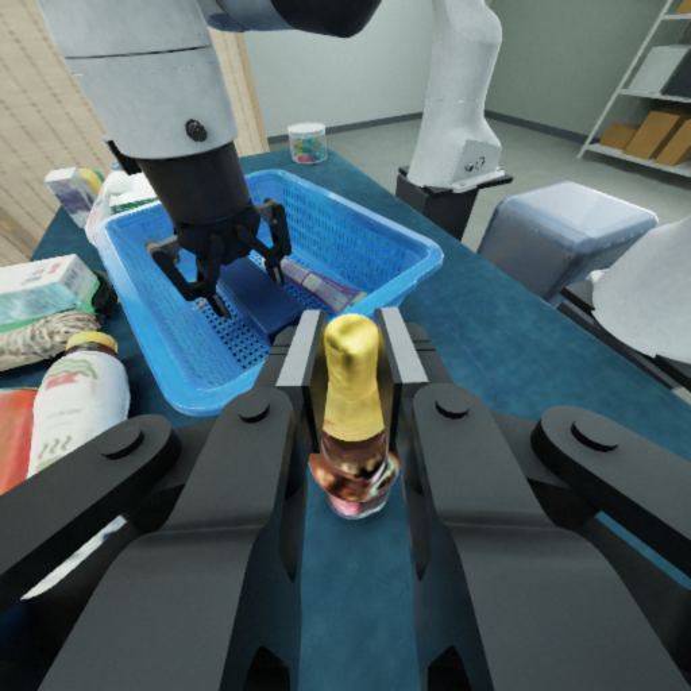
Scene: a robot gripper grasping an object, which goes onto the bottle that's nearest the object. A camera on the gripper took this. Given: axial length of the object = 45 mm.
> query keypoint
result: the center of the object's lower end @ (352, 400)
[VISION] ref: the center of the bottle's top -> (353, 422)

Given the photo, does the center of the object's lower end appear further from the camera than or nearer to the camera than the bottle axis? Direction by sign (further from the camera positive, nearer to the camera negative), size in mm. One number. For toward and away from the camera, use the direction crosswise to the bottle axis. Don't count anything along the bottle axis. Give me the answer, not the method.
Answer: 4.9
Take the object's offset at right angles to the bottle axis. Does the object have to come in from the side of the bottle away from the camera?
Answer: Yes
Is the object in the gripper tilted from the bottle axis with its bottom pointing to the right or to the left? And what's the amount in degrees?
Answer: 0 deg
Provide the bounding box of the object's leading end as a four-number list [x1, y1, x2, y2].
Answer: [311, 365, 393, 442]
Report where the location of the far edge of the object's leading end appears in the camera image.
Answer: (351, 365)
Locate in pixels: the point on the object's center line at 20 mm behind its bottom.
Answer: (352, 376)
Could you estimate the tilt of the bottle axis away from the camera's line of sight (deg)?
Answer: 21
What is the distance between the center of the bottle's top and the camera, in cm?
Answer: 12.0 cm
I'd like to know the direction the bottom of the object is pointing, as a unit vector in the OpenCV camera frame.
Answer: [0.03, 0.60, 0.80]
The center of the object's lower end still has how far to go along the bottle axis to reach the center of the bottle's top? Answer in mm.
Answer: 12.4 mm
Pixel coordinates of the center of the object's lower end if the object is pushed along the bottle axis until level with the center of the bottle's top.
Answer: (352, 411)
